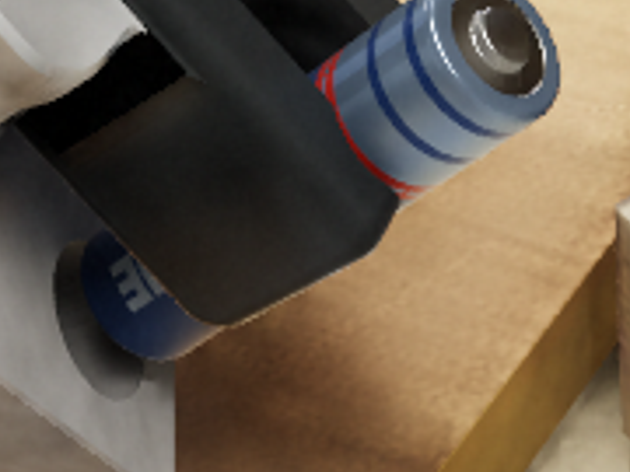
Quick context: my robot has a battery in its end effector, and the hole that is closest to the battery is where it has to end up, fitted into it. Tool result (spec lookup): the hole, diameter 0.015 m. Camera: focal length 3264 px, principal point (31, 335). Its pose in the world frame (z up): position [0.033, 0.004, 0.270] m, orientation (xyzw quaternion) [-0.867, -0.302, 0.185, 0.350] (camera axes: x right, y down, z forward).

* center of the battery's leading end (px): (139, 293)
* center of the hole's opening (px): (100, 320)
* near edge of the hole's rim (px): (61, 333)
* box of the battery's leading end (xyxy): [76, 224, 201, 363]
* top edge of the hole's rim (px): (74, 240)
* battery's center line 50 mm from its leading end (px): (505, 37)
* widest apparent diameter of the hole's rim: 168 px
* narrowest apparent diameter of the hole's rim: 80 px
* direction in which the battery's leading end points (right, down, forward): [-0.55, 0.40, 0.73]
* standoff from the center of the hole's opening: 2.4 mm
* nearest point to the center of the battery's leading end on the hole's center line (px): (122, 313)
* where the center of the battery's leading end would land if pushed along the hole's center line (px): (117, 300)
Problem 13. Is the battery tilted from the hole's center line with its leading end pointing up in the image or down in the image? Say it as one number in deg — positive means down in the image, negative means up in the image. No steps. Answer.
12
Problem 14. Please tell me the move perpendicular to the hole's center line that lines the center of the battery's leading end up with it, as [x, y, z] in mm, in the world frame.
[1.5, -4.0, 1.5]
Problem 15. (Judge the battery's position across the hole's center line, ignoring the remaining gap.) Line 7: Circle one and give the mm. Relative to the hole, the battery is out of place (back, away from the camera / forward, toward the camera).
Back, away from the camera, 4.4 mm
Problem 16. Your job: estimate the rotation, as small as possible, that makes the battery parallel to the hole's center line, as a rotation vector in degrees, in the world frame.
[-13, 16, 7]
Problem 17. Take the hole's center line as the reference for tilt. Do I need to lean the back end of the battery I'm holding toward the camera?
No.
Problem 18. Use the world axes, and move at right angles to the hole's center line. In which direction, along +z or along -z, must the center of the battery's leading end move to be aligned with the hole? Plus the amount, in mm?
+z, 1.5 mm
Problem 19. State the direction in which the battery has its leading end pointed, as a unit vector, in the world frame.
[-0.65, -0.22, -0.73]
